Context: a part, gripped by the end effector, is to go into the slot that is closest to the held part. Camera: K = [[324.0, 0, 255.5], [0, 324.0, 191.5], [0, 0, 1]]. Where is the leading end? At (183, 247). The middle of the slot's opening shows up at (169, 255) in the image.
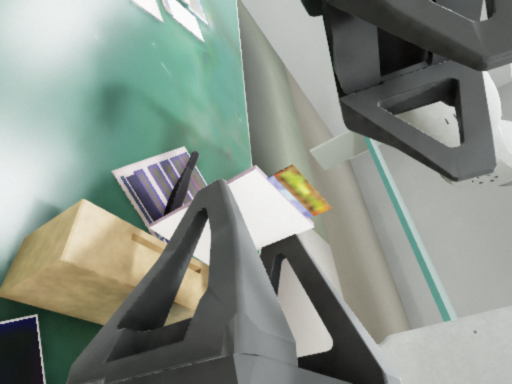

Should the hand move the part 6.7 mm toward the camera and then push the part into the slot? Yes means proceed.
No. Swing the part's back end 3° away from the camera, pivoting on its leading end. Twist it 6° counterclockwise, as seen from its back end. Then make that move, and slide it straight in.
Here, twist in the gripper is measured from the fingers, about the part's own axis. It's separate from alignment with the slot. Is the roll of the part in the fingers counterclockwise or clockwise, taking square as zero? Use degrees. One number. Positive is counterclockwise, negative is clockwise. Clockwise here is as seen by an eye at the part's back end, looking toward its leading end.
-5
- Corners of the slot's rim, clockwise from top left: (132, 232), (200, 268), (200, 274), (131, 239)
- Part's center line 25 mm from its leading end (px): (220, 230)
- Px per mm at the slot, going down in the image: 2.0
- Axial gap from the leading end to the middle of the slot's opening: 4.8 mm
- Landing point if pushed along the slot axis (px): (177, 250)
